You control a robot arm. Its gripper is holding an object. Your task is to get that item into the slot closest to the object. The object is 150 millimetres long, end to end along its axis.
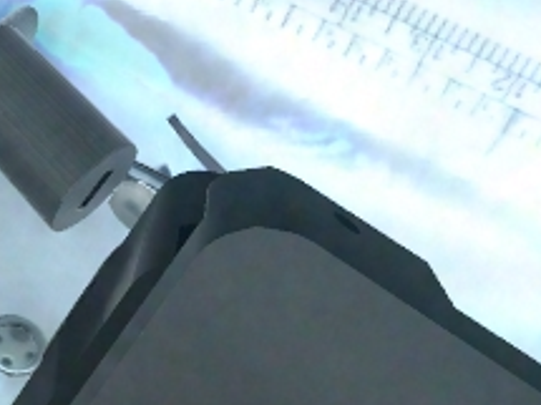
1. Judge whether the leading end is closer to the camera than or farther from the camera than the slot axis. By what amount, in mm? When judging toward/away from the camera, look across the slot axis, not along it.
Hard to tell from this view: somewhere between 3.0 mm closer and 8.0 mm farther. I'd look again from closer, or from another side.

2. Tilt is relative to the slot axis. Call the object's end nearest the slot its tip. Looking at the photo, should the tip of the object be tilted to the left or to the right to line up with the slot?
To the right.

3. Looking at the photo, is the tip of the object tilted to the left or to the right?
To the left.

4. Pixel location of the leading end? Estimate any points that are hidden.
(116, 189)

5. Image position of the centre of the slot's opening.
(96, 189)

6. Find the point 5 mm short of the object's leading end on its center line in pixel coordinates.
(132, 202)

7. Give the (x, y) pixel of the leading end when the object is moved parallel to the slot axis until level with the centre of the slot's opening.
(106, 178)

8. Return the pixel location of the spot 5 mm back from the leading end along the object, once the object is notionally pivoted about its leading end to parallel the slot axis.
(131, 204)

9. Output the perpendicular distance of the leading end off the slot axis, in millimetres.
3.6
